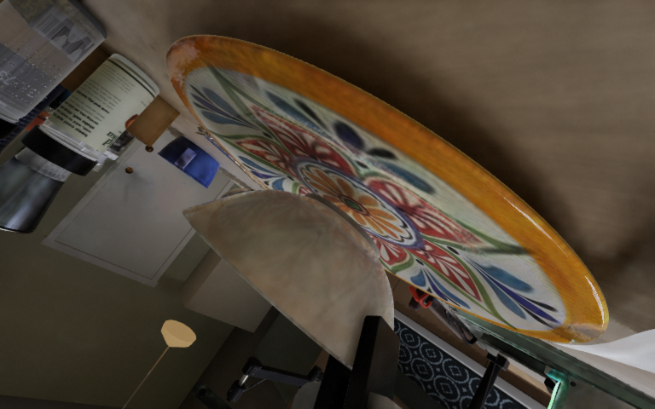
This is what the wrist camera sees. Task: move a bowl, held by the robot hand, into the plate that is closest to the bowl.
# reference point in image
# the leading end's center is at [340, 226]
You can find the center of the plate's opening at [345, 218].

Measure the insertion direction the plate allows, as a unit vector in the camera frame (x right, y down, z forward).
[0.56, -0.81, 0.19]
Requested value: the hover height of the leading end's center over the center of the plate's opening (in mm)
9.3
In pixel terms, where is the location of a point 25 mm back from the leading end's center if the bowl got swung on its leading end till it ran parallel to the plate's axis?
[318, 260]
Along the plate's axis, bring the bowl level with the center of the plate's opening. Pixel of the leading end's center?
[348, 214]
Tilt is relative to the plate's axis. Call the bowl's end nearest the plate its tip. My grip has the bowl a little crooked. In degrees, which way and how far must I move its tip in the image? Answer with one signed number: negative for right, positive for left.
6°
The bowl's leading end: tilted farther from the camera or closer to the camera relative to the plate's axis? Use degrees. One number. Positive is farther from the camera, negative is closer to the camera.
5
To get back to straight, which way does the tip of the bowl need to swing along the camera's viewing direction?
Toward the camera
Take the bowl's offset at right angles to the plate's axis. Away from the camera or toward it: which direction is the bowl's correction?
Away from the camera.
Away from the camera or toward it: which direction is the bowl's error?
Toward the camera.
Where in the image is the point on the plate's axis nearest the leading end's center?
[338, 229]
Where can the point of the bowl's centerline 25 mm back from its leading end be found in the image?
[314, 257]
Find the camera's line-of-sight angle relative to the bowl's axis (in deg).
76
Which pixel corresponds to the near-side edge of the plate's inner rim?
[385, 158]
